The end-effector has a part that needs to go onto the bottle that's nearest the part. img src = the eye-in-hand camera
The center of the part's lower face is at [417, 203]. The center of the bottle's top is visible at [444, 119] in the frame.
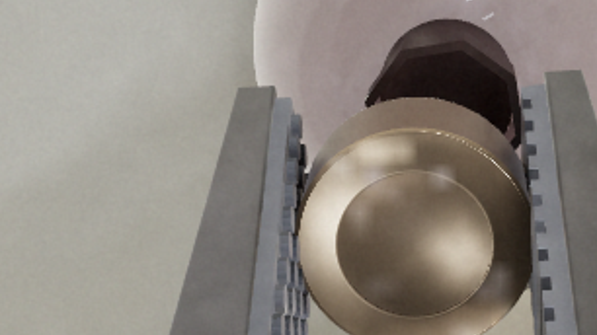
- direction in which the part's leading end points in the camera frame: [0.01, -0.29, 0.96]

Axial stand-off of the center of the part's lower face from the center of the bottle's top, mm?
Can't tell exactly when looking along the axis: probably 18 to 38 mm. A look from the side would help.

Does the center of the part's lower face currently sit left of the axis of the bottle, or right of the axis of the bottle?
left

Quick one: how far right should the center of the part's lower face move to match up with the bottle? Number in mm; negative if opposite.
3.2

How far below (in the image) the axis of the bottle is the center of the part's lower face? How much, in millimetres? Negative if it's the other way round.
6.3

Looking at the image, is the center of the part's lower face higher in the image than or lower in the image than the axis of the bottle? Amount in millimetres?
6.3 mm lower
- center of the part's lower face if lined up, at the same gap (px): [442, 156]
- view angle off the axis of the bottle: 12.5°
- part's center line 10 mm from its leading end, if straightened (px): [414, 226]

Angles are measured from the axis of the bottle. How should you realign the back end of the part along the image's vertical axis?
Tilt it up
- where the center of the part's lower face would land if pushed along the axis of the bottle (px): [422, 160]
